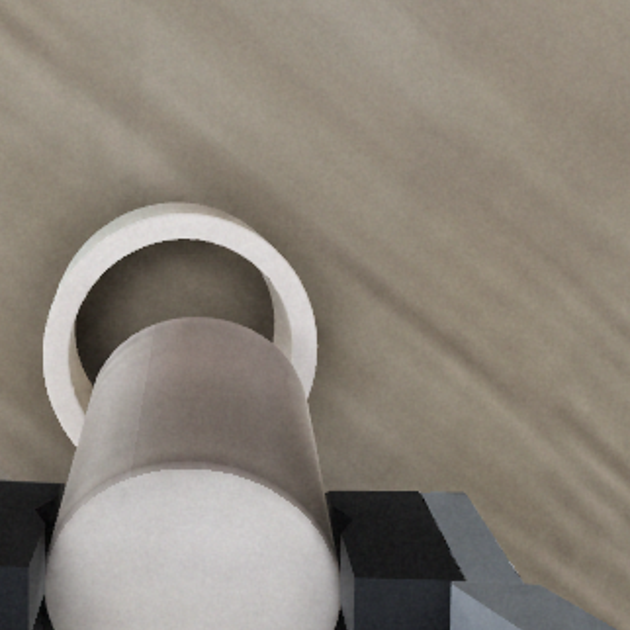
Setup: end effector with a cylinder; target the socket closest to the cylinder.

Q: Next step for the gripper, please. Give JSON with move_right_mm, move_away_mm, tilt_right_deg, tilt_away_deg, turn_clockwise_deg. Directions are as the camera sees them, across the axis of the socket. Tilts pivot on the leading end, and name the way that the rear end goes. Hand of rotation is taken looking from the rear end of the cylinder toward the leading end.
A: {"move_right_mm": -0.1, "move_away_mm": -5.7, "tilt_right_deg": 10, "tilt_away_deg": -12, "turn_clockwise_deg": 0}
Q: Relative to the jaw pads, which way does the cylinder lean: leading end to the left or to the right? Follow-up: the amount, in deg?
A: 0°
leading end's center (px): (198, 412)
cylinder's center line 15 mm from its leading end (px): (195, 493)
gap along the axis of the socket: 8.1 mm
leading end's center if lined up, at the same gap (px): (187, 371)
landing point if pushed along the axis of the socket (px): (193, 390)
